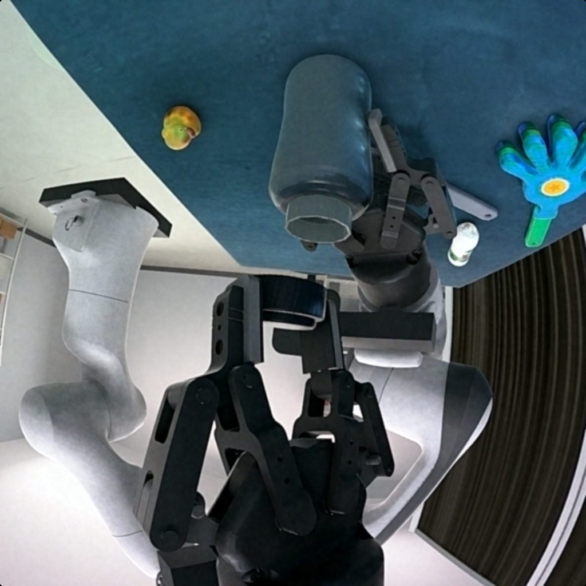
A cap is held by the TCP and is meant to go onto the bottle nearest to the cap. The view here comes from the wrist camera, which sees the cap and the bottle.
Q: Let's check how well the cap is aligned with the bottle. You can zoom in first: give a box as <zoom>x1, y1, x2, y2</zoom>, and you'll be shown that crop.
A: <zoom>190, 160, 380, 350</zoom>
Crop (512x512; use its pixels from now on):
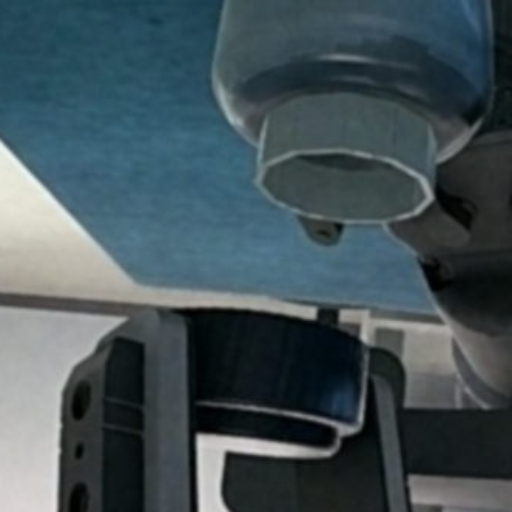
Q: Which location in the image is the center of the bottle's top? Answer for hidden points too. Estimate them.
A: (343, 190)
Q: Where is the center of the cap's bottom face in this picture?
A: (255, 336)
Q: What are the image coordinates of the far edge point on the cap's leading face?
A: (257, 359)
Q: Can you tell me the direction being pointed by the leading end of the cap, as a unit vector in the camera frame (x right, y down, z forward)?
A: [0.12, -0.97, 0.20]
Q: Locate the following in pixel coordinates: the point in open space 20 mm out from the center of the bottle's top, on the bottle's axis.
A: (333, 286)
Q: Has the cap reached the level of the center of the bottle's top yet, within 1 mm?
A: no
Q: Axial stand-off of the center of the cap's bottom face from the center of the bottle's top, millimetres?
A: 32.2 mm
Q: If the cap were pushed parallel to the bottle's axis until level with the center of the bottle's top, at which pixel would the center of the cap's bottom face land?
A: (276, 176)
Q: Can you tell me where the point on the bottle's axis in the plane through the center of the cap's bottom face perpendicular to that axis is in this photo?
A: (326, 348)
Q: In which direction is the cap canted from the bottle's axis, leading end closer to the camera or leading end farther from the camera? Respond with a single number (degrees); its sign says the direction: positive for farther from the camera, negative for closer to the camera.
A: 1
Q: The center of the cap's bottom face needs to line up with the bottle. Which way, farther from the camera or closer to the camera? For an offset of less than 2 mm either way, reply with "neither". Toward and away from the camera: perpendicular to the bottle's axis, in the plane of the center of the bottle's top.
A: farther
